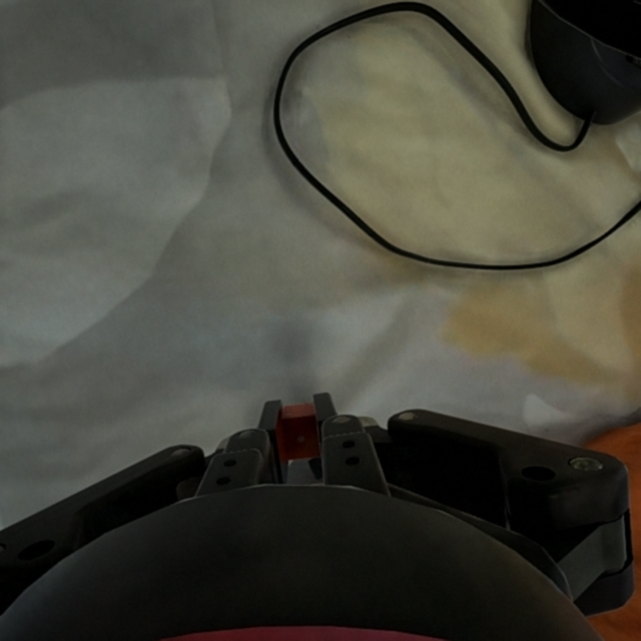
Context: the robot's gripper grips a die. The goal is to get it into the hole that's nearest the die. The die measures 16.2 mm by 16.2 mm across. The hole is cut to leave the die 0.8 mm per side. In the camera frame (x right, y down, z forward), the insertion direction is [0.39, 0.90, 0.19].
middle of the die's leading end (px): (306, 450)
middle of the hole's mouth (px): (332, 460)
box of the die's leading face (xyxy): [282, 439, 328, 462]
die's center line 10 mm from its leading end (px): (302, 425)
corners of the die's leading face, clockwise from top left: (289, 443), (328, 439), (325, 457), (282, 462)
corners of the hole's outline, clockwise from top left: (307, 461), (346, 441), (359, 458), (316, 481)
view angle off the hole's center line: 62.7 deg
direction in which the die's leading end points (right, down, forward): [0.15, 0.98, 0.14]
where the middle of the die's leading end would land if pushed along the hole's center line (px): (316, 470)
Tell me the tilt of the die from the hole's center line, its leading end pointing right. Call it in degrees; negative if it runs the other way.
-14.9
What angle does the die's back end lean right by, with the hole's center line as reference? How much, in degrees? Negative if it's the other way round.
14.9
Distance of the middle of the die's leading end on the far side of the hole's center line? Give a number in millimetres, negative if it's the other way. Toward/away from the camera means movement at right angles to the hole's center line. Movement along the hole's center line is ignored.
-1.8
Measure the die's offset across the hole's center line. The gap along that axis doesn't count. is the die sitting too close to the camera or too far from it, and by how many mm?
too close to the camera, 1.8 mm
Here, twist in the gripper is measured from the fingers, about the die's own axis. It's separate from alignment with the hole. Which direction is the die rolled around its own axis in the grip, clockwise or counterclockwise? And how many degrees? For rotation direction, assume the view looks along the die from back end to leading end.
7.0 deg clockwise
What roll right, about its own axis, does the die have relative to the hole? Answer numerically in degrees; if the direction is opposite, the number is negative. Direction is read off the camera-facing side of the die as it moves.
-17.1
